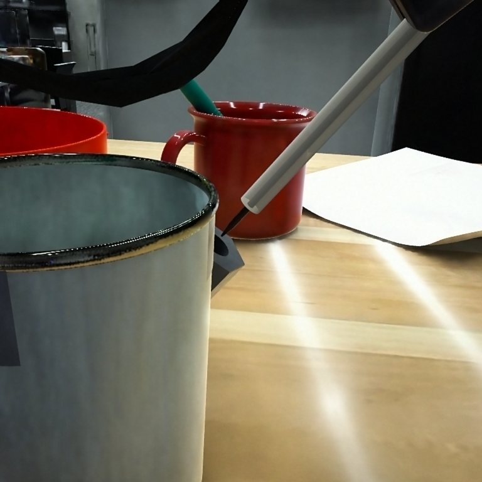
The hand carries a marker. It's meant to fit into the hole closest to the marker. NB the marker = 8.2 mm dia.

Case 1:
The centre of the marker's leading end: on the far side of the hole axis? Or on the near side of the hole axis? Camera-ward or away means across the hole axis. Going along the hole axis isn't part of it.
near side
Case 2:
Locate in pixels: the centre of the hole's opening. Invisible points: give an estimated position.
(215, 243)
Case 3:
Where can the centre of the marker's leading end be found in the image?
(221, 236)
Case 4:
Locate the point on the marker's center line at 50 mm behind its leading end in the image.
(318, 132)
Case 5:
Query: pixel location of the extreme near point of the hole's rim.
(210, 249)
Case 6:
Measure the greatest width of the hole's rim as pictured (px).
34 px
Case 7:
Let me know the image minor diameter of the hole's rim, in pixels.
14 px
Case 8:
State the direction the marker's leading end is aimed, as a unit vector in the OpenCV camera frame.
[-0.64, 0.66, 0.39]
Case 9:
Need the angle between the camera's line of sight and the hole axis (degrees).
65 degrees
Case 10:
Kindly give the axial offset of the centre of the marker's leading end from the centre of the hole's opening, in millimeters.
6 mm
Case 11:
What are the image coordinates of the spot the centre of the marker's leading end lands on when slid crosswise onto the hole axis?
(224, 233)
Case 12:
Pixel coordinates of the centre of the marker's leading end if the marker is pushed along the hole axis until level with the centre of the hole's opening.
(212, 246)
